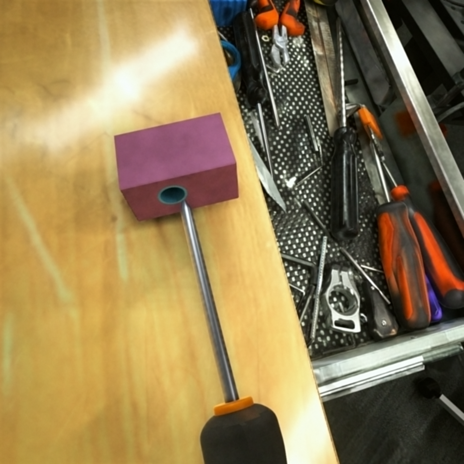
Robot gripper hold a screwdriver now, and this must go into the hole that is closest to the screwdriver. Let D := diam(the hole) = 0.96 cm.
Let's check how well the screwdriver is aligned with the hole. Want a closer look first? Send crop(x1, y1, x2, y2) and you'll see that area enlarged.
crop(100, 130, 230, 260)
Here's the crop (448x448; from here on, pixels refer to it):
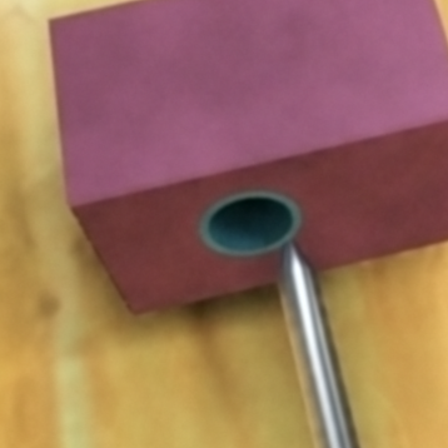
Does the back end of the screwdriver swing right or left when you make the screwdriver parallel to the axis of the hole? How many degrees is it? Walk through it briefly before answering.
Leading end at [289, 244]
20 mm back along its center line: [329, 413]
If it were straight, that would be at [323, 404]
The difference has a component of 4.5 px right
At about 10.01 px/mm, that's 4.5 / 10.01 = 0.4 mm
Its back end leans asin(0.4 / 20) = 1° that way, so its leading end points left
Answer: 1° left
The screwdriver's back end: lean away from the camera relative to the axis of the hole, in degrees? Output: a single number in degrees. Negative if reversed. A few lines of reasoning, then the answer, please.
If it were straight, the screwdriver would be seen about 54° from end-on
It's seen about 61° from end-on
Its back end leans 61 - 54 = 7° away from the camera, so its leading end points toward the camera
Answer: +7
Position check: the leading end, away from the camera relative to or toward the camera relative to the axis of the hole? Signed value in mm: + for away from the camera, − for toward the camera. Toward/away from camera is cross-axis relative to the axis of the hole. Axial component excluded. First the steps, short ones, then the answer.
Leading end at [289, 244], hole at [251, 224]
Gap along the axis ≈ 6.2 mm
Pushed straight in, it lands at [279, 199]
Its miss has a component of 20.0 px toward the camera
Scale that way ≈ 5.51 px/mm
Offset = 20.0 / 5.51 = 3.6 mm
Answer: -3.6
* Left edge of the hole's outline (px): [207, 232]
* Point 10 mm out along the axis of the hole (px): [265, 297]
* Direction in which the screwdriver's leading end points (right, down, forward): [-0.26, -0.89, 0.37]
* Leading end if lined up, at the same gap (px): [259, 269]
